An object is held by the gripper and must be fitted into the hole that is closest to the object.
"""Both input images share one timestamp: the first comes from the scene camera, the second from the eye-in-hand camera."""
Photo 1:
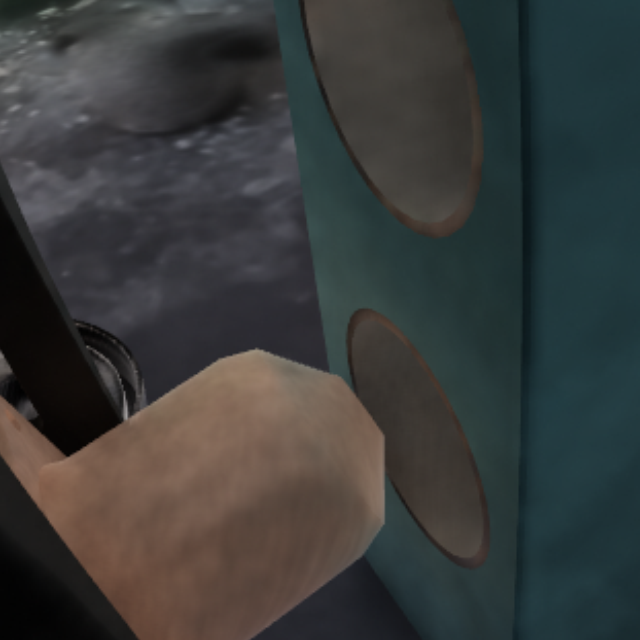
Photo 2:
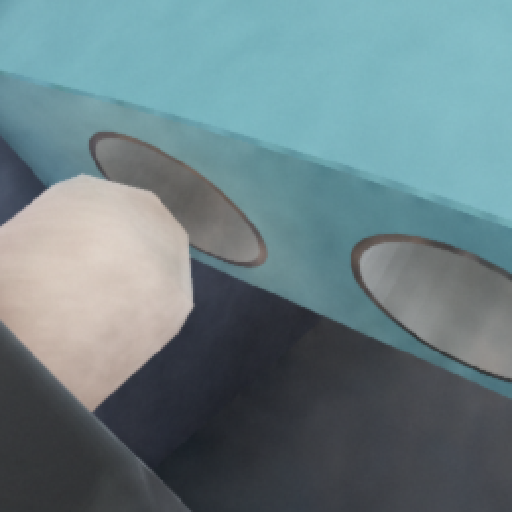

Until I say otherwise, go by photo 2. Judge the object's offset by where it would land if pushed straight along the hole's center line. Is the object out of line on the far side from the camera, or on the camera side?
On the camera side, 7 mm.
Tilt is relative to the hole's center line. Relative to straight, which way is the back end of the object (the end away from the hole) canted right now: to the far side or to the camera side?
Far side
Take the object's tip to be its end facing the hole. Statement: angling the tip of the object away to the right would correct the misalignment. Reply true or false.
false
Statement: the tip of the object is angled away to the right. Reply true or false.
true
